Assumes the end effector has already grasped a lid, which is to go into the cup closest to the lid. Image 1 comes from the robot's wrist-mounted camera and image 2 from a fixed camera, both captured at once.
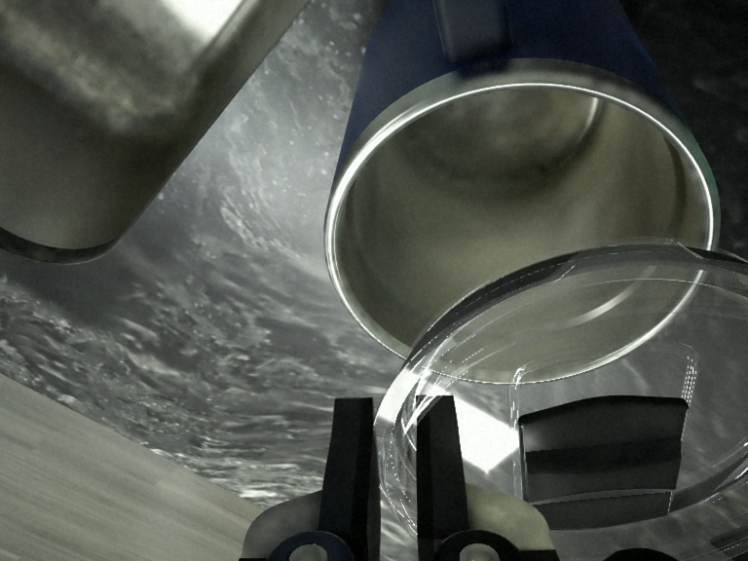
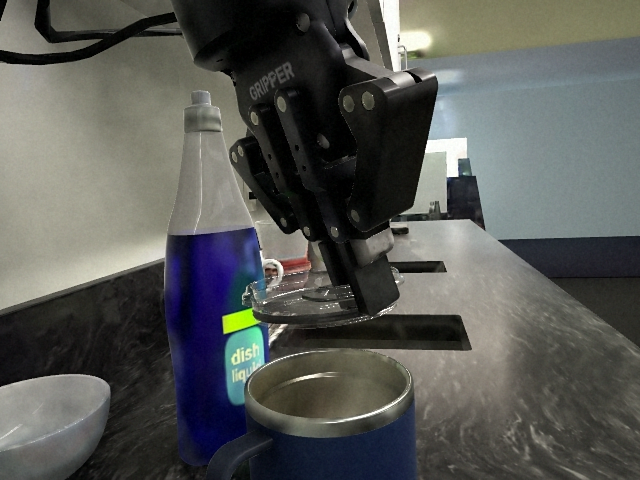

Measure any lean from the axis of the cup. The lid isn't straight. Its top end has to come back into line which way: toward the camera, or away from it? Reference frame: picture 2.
toward
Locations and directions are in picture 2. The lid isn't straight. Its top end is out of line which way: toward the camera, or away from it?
away
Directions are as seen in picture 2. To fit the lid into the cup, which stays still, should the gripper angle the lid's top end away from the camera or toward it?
Angle the top end 4.1 degrees toward the camera.
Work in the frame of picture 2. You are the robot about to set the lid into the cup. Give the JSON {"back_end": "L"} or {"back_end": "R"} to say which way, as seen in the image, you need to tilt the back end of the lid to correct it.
{"back_end": "R"}
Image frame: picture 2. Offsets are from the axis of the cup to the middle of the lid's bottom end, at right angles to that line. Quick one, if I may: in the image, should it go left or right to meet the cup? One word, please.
left
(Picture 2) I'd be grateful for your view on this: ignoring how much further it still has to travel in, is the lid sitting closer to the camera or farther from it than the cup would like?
farther
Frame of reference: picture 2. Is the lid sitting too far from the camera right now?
Yes
